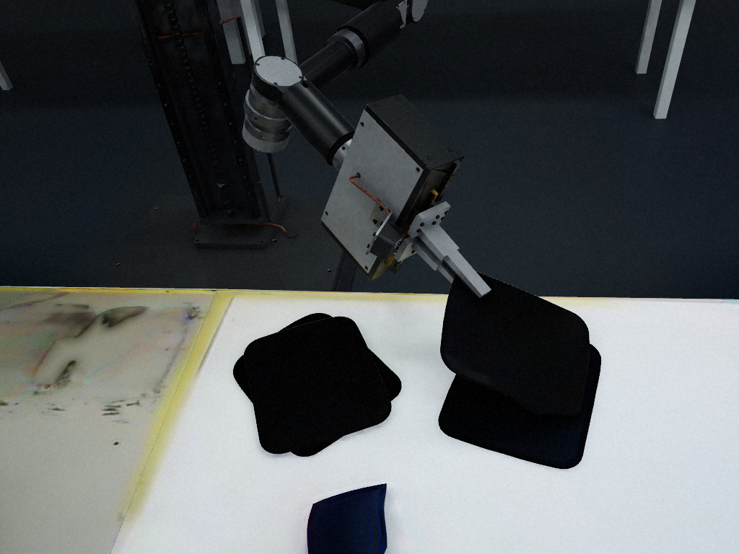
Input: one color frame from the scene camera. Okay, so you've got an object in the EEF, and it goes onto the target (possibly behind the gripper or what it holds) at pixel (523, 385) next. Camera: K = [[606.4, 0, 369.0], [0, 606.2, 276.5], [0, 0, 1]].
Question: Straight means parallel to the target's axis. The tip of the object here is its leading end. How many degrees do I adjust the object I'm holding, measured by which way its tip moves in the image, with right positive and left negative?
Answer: 26°

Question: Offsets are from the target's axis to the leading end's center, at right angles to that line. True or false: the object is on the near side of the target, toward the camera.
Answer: False

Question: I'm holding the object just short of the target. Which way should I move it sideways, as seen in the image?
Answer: Right.

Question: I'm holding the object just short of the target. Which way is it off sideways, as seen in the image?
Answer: Left.

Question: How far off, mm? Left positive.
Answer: 8.9 mm

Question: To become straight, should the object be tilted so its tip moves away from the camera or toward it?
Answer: It should be tilted so its tip moves toward the camera.

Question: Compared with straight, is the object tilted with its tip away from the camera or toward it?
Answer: It's tilted with its tip away from the camera.
